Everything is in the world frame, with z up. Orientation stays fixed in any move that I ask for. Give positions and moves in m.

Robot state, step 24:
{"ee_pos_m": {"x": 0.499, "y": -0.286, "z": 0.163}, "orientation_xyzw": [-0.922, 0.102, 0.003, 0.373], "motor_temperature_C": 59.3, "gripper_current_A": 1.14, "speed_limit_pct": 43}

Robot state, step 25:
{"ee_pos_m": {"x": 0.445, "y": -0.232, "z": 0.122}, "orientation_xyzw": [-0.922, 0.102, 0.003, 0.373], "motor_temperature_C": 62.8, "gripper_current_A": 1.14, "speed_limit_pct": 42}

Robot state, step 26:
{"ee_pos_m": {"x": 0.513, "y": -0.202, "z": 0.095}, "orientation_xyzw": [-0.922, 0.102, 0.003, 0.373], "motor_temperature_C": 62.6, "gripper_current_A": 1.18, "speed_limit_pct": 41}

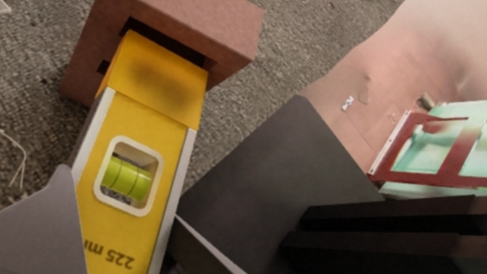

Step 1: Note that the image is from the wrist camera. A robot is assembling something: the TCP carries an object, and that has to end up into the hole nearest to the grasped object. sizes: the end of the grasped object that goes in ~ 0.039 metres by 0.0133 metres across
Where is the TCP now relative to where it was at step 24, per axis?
{"x": 0.014, "y": 0.084, "z": -0.068}
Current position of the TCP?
{"x": 0.513, "y": -0.202, "z": 0.095}
